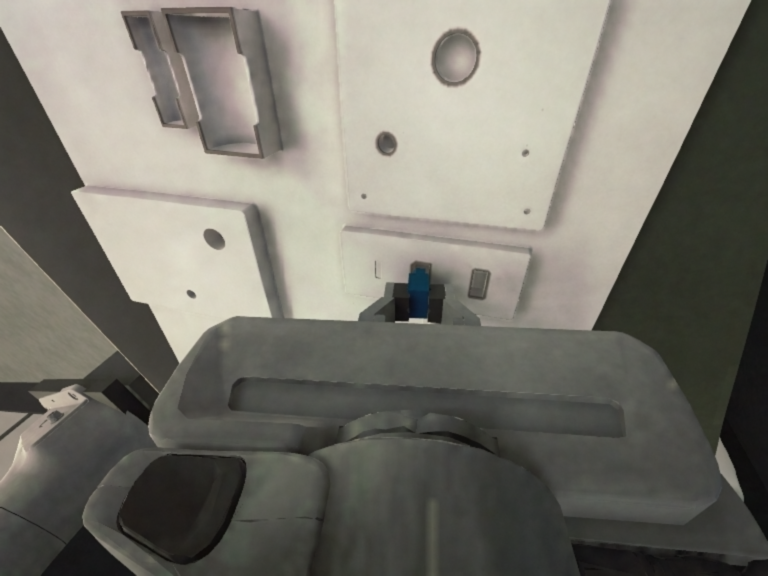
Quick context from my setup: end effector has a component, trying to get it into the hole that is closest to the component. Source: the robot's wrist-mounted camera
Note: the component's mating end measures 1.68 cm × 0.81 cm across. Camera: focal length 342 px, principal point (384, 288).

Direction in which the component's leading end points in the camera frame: [0.10, -0.59, 0.80]
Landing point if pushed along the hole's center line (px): (420, 276)
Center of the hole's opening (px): (420, 276)
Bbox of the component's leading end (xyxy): [412, 268, 425, 289]

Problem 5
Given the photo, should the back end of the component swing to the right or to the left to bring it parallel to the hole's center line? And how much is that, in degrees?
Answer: Left, 9.6°
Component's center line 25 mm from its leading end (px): (418, 303)
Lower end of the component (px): (419, 279)
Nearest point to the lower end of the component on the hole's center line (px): (418, 279)
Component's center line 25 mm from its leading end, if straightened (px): (411, 302)
